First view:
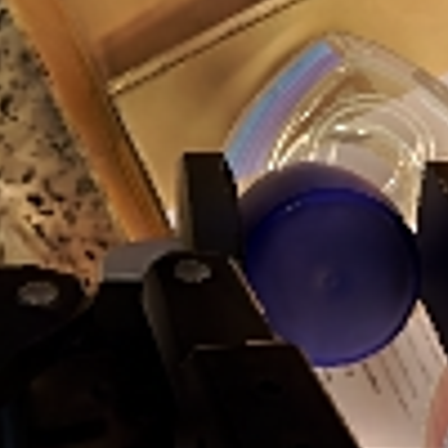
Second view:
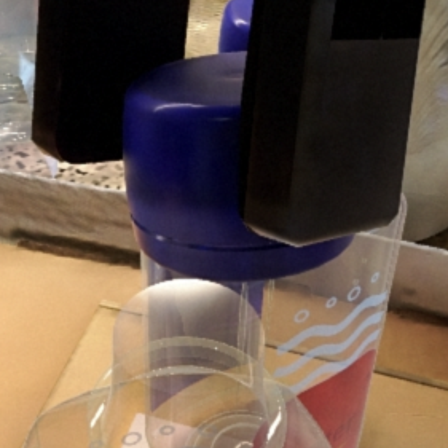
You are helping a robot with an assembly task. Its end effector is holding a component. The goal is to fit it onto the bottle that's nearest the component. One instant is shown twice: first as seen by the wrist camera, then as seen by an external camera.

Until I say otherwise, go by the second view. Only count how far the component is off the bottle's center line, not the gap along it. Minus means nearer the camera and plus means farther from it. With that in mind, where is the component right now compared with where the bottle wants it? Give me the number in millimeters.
+0.8 mm
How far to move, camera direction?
0.8 mm toward the camera.
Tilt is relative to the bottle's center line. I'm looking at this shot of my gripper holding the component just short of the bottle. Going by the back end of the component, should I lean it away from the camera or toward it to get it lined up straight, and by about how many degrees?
Toward the camera, 15.1°
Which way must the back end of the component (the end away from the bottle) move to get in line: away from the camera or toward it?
Toward it
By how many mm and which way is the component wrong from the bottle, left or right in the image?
7.3 mm right
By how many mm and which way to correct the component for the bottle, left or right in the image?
7.3 mm left
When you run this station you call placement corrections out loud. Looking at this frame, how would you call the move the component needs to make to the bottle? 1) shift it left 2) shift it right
1
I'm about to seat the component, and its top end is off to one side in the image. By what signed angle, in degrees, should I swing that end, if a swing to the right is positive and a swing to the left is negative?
5.7°
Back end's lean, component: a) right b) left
b
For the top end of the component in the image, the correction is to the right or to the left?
right
